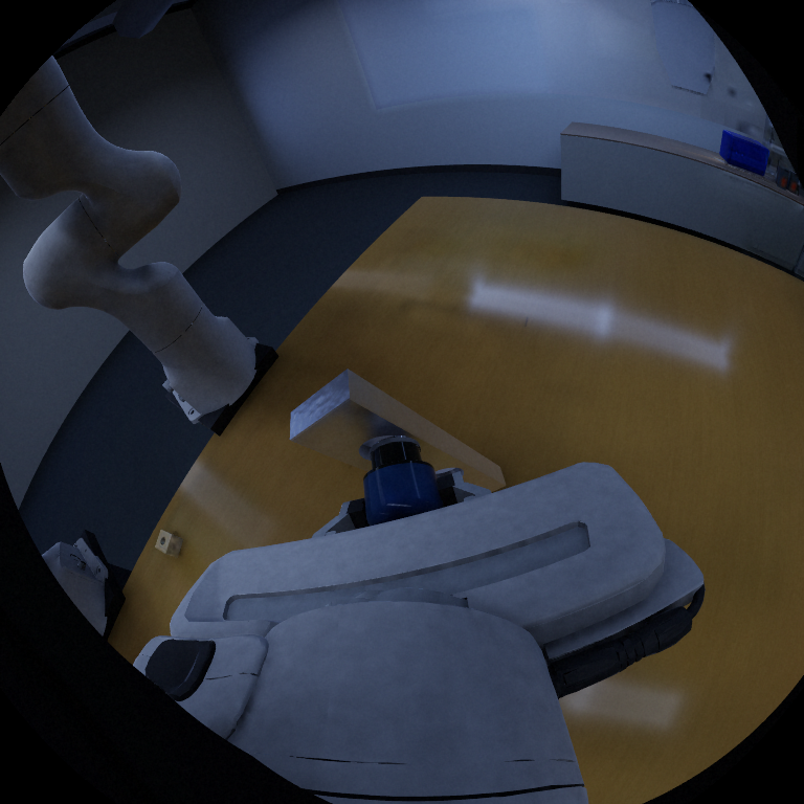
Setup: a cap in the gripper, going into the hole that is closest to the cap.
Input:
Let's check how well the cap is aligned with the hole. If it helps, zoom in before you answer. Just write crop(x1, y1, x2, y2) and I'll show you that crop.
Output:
crop(310, 380, 470, 540)
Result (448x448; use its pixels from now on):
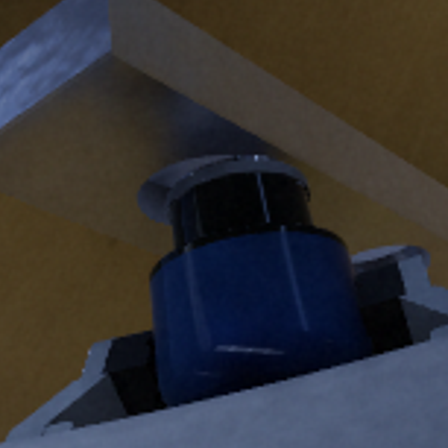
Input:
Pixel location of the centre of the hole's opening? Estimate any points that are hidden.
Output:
(206, 193)
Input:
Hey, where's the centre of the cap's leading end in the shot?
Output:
(235, 189)
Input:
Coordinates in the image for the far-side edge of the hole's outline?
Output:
(212, 225)
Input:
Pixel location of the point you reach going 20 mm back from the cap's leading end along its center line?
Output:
(249, 271)
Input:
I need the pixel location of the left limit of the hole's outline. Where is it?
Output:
(137, 204)
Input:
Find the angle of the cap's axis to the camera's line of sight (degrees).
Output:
62
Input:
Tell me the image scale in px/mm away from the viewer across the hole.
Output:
2.1
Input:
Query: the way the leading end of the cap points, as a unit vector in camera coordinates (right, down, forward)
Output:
[-0.16, -0.80, 0.58]
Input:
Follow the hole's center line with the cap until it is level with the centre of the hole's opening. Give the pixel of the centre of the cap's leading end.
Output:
(231, 165)
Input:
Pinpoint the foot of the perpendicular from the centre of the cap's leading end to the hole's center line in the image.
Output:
(209, 216)
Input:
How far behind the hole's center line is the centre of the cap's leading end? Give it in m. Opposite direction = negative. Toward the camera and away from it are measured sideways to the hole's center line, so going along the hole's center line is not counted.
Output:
-0.011
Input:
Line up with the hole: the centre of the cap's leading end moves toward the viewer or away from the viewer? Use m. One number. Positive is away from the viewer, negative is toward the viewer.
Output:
0.011
